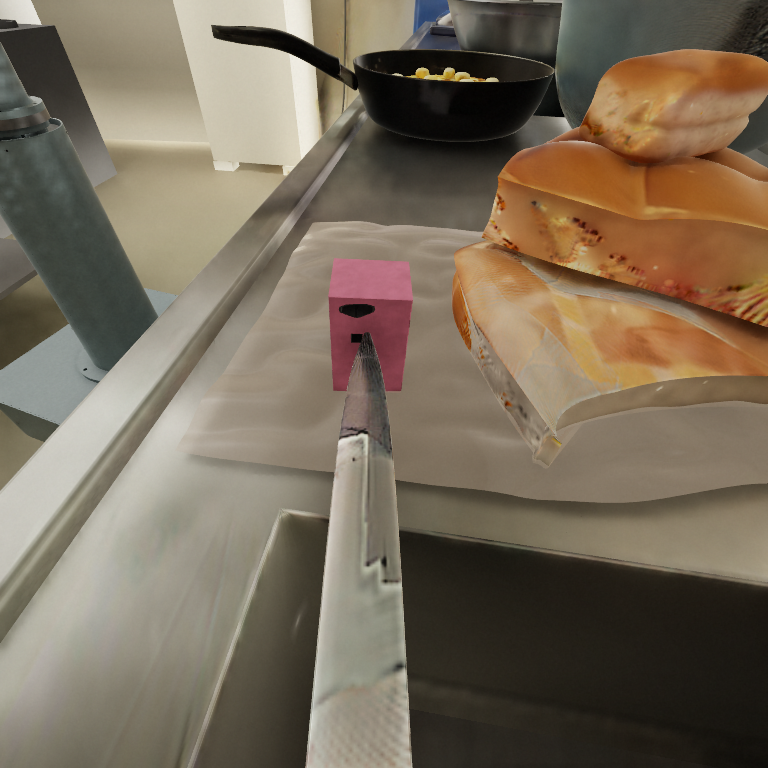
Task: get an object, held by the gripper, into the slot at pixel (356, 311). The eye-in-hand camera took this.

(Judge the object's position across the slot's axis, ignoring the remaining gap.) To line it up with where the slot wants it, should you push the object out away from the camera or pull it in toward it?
Pull in

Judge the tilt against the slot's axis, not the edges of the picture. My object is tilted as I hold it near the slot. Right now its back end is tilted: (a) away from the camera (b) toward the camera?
b

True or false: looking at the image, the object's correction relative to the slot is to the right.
False
